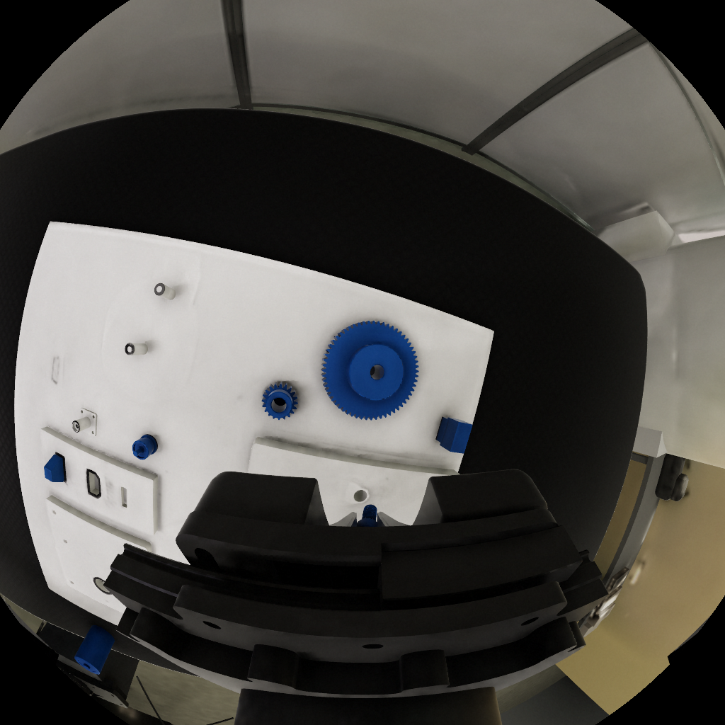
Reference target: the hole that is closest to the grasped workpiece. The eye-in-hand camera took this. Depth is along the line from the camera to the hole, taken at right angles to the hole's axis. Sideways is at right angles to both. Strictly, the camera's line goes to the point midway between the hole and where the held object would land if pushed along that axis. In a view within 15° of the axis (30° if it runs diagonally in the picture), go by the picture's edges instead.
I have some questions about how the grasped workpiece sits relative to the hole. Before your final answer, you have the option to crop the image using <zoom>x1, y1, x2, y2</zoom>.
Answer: <zoom>320, 460, 420, 560</zoom>
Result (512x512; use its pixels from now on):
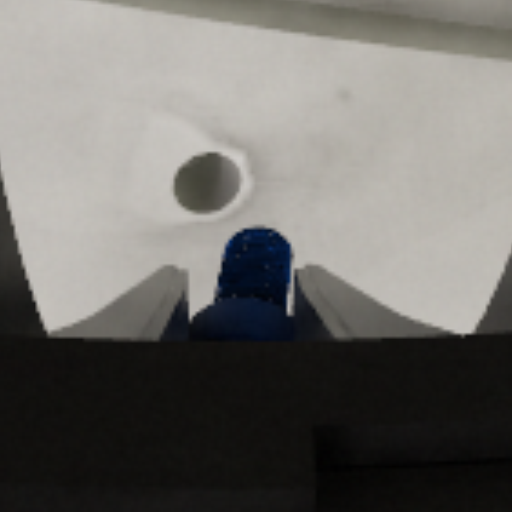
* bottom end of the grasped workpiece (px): (258, 253)
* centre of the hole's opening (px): (207, 183)
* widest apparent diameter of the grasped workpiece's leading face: 70 px
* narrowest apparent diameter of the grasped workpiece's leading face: 57 px
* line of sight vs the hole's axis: 31 degrees
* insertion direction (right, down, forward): [-0.23, -0.04, 0.97]
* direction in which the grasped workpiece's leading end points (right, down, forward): [0.10, -0.03, 0.99]
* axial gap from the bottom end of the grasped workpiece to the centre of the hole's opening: 18.9 mm
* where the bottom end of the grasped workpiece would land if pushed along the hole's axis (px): (221, 182)
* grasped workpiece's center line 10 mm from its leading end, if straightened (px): (280, 295)
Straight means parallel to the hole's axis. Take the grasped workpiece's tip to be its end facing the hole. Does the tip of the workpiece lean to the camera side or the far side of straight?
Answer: It leans to the far side, by 8°.
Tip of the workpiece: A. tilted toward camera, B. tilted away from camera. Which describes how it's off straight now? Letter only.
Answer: B
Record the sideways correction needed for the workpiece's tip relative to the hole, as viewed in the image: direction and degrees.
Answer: Left, 17°
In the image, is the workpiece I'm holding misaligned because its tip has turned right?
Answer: Yes
